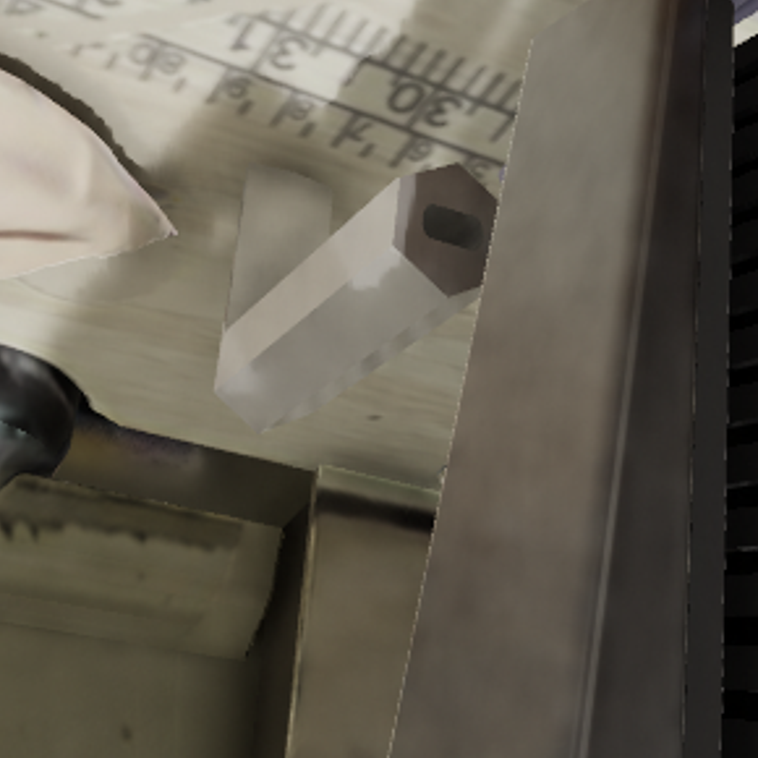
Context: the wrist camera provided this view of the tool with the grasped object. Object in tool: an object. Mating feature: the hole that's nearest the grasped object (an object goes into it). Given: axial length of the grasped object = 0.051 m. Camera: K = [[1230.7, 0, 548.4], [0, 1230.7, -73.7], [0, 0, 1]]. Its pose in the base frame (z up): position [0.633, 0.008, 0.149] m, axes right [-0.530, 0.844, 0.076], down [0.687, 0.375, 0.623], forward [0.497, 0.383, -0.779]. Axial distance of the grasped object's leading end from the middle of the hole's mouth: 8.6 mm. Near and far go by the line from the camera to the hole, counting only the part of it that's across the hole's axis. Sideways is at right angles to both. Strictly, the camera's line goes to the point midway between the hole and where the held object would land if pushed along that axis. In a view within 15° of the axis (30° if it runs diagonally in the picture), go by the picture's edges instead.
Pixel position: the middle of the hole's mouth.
(453, 227)
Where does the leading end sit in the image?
(508, 186)
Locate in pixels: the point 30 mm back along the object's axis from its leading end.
(686, 49)
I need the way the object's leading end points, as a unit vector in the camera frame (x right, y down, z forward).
[-0.54, 0.54, 0.64]
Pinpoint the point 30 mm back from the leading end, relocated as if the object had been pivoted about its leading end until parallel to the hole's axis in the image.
(683, 49)
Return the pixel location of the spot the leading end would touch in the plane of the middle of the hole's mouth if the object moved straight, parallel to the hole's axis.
(468, 218)
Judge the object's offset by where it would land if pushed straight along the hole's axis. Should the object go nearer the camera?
Yes
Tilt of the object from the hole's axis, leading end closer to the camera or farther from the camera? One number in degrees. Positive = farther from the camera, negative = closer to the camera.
-1
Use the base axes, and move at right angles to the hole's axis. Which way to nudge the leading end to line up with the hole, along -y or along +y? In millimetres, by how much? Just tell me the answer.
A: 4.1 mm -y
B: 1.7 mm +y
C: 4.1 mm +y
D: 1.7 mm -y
D
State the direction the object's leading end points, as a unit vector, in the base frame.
[0.98, -0.01, -0.21]
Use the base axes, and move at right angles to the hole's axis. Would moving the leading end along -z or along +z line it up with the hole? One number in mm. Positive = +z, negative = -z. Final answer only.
1.5
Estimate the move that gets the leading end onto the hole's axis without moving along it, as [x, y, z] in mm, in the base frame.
[0.3, -1.7, 1.5]
